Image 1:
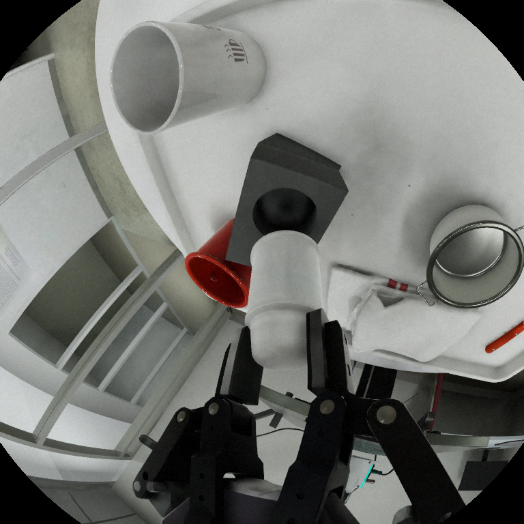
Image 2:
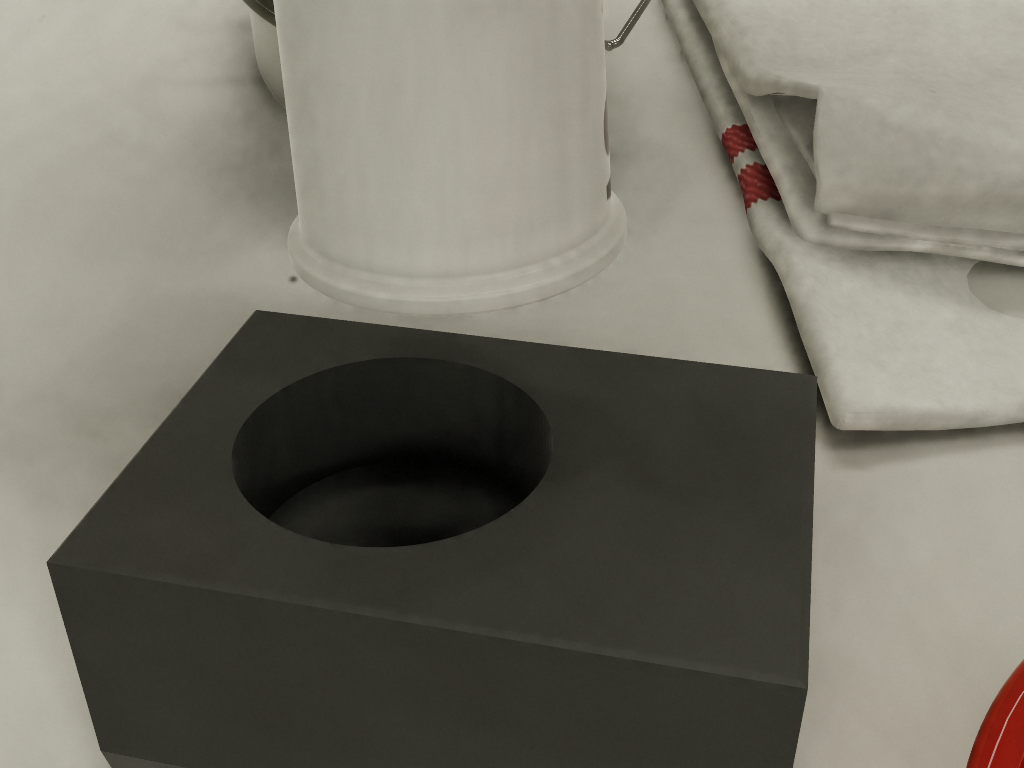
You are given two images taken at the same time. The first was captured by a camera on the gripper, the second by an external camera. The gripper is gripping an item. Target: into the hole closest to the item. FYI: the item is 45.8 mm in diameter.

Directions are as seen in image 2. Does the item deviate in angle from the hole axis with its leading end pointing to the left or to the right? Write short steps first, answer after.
Leading end at (458, 237)
20 mm back along its center line: (446, 94)
If it were straight, that would be at (454, 96)
The difference has a component of 7.2 px to the left
At about 7.84 px/mm, that's 7.2 / 7.84 = 0.9 mm
Its rear end leans asin(0.9 / 20) = 3° that way, so its leading end points to the right
Final answer: right
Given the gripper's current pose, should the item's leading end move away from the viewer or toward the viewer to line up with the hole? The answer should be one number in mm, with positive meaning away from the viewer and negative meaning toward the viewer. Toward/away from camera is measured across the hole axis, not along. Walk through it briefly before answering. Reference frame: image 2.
Image 2: leading end at (458, 237), hole at (393, 441)
Image 1: leading end at (286, 259), hole at (285, 217)
Let g be the gap along the axis, d the offset away from image 2's camera, and s the offset to the right in image 2
s ≈ 10.7 mm
In image 2 it looks 27.1 mm out along the axis: 0.81 g + 0.58 d - 0.02 s = 27.1
In image 1 it looks 2.3 mm across the axis (right is positive): 1.0 d + 0.03 s = 2.3
Solving: g = 32.3 mm, d = 2.0 mm
Final answer: -2.0
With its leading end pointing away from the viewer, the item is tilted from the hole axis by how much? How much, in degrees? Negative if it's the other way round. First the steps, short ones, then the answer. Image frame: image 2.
Leading end at (458, 237)
20 mm back along its center line: (446, 94)
If it were straight, that would be at (454, 96)
The difference has a component of 1.5 px away from the viewer
At about 2.72 px/mm, that's 1.5 / 2.72 = 0.6 mm
Its rear end leans asin(0.6 / 20) = 2° that way, so its leading end points toward the viewer
Final answer: -2
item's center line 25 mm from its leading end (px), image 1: (285, 288)
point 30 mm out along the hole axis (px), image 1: (283, 244)
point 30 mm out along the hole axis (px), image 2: (380, 262)
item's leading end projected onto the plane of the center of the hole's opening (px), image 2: (464, 429)
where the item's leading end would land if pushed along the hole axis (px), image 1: (287, 229)
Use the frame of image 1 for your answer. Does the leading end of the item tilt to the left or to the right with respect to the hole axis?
left
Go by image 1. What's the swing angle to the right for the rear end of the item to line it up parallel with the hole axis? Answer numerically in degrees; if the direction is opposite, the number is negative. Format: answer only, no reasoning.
-2
